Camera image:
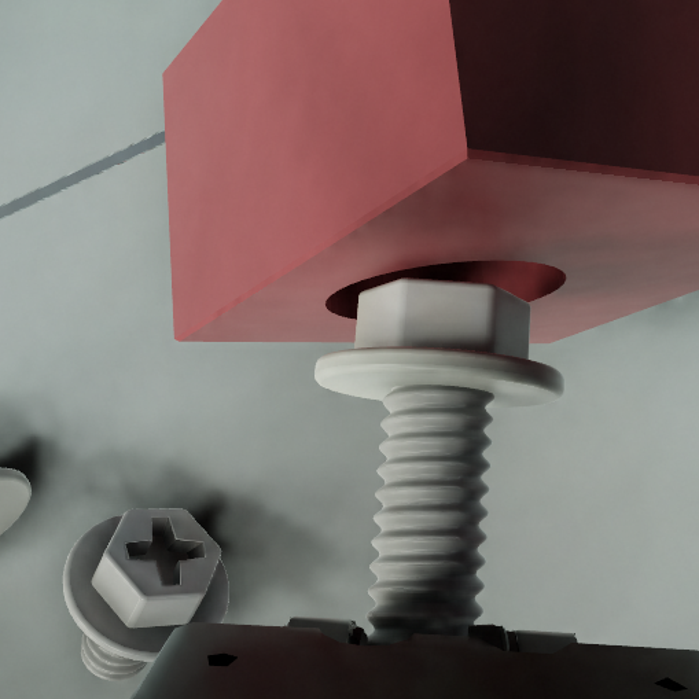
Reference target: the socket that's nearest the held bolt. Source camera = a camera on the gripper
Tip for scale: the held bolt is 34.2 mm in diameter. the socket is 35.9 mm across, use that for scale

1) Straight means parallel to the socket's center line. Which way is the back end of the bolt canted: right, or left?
It's canted left.
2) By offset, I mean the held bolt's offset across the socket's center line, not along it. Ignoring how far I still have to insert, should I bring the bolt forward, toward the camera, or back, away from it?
I should bring it back.
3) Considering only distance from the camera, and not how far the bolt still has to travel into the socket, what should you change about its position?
Move it farther from the camera
